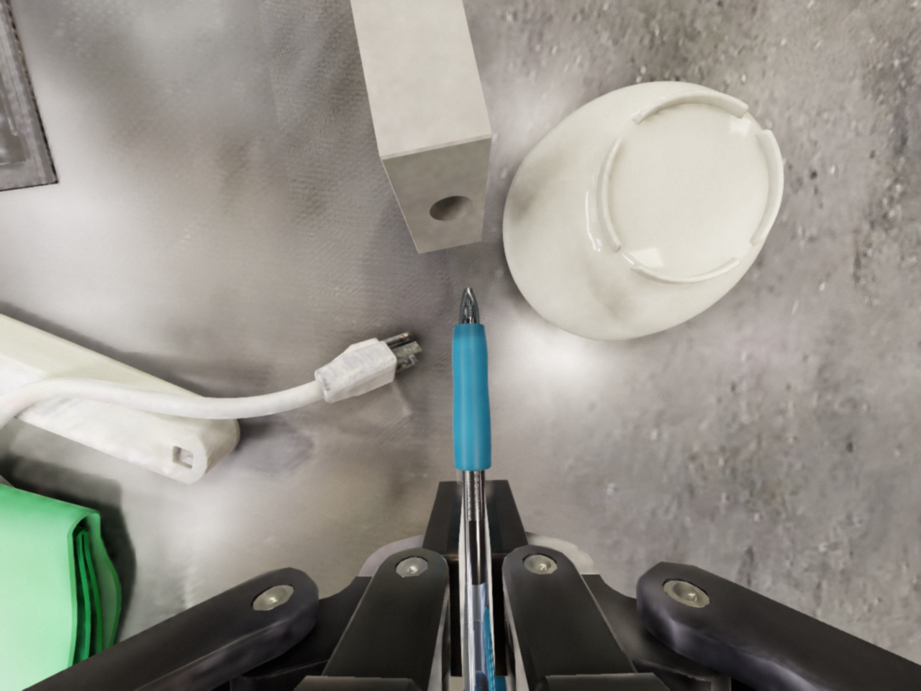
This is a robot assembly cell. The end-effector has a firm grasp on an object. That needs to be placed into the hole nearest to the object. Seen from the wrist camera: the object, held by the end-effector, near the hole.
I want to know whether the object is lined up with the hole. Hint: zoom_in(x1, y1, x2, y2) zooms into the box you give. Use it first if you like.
zoom_in(250, 50, 590, 390)
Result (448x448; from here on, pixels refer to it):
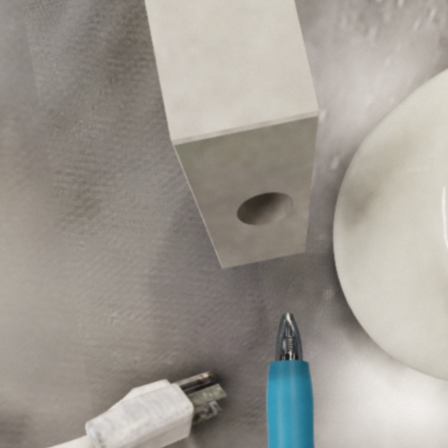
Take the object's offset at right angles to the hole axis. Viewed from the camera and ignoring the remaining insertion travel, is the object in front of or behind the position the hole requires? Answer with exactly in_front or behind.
in_front
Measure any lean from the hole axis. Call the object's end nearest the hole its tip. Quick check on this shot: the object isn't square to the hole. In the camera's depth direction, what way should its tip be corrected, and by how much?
Toward the camera, 4°
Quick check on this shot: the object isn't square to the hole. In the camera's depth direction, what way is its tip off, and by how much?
Away from the camera, 4°
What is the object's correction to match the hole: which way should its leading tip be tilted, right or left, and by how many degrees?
Left, 10 degrees
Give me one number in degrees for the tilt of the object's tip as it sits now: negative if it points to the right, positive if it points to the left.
-10°
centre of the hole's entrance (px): [265, 209]
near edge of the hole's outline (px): [262, 193]
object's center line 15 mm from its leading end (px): [289, 375]
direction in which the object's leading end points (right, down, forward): [-0.03, -0.99, 0.16]
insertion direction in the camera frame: [-0.20, -0.98, 0.10]
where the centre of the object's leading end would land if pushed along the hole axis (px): [264, 203]
